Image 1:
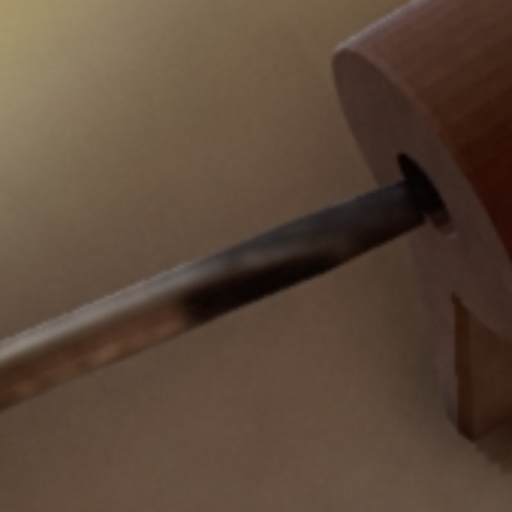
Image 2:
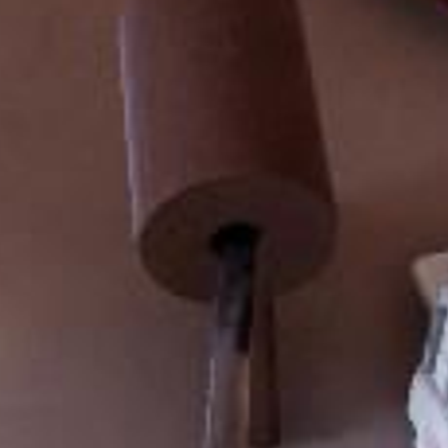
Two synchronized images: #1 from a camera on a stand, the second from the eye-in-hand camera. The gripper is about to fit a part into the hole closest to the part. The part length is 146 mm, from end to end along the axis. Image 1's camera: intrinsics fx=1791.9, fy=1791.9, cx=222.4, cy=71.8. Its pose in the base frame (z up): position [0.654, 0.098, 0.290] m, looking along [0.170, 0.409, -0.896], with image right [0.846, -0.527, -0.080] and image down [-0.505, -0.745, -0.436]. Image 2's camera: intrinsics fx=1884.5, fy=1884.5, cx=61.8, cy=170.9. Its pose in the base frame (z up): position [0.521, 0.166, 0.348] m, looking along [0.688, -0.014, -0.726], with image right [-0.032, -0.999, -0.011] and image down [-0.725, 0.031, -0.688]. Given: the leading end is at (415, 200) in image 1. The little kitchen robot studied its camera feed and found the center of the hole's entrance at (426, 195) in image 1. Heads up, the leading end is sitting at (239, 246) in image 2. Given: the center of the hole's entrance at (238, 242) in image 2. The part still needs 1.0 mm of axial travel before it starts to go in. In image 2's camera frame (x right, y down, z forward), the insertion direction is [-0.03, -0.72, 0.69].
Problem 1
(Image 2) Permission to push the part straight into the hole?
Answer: No. Swing the part's back end 8 degrees right and 3 degrees to the far side, pivoting on its leading end. Then slide it straight in.
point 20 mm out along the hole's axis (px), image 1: (208, 331)
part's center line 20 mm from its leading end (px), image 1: (177, 302)
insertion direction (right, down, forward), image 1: [0.85, -0.50, 0.17]
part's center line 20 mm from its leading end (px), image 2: (231, 362)
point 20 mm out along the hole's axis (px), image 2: (253, 362)
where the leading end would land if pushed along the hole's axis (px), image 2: (238, 240)
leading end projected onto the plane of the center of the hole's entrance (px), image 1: (426, 194)
